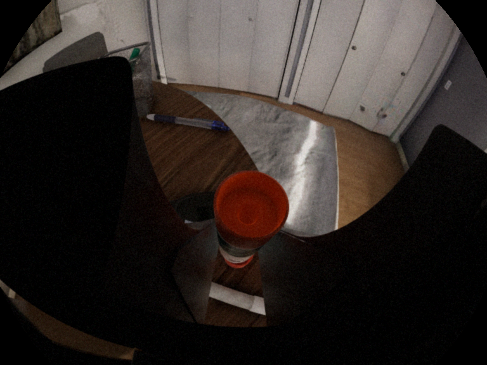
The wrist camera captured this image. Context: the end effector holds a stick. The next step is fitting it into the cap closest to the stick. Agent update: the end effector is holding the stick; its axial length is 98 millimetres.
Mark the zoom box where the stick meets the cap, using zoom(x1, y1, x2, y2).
zoom(200, 190, 300, 290)
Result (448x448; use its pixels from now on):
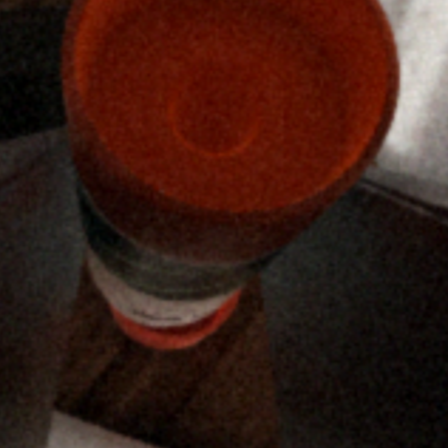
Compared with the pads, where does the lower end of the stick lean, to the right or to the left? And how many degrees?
0°
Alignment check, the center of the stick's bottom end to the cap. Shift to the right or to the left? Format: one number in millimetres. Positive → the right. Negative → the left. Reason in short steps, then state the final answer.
Lower end at [160, 265], cap at [173, 274]
Gap along the axis ≈ 3.7 mm
Pushed straight in, it lands at [159, 268]
Its miss has a component of 14.1 px to the left
Scale that way ≈ 5.24 px/mm
Offset = 14.1 / 5.24 = 2.7 mm
Final answer: 2.7
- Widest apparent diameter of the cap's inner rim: 127 px
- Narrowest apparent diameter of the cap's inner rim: 119 px
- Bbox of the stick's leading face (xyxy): [97, 205, 222, 326]
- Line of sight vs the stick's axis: 10°
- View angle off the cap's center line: 10°
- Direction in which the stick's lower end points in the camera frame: [-0.10, 0.50, 0.86]
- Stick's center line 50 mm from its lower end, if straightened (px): [175, 199]
